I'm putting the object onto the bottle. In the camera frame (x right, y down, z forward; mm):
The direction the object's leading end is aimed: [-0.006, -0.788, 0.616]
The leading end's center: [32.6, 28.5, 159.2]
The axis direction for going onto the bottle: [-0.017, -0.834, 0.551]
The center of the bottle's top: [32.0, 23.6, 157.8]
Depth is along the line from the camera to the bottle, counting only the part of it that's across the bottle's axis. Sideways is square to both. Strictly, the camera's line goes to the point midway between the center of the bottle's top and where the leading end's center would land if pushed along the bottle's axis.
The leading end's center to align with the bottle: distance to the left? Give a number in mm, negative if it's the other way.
-0.4
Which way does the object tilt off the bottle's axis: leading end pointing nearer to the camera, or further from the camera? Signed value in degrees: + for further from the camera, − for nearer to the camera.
5
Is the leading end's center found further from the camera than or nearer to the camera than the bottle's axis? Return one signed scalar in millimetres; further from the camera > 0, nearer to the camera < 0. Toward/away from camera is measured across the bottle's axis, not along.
3.9
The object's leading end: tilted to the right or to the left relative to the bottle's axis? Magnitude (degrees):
0°
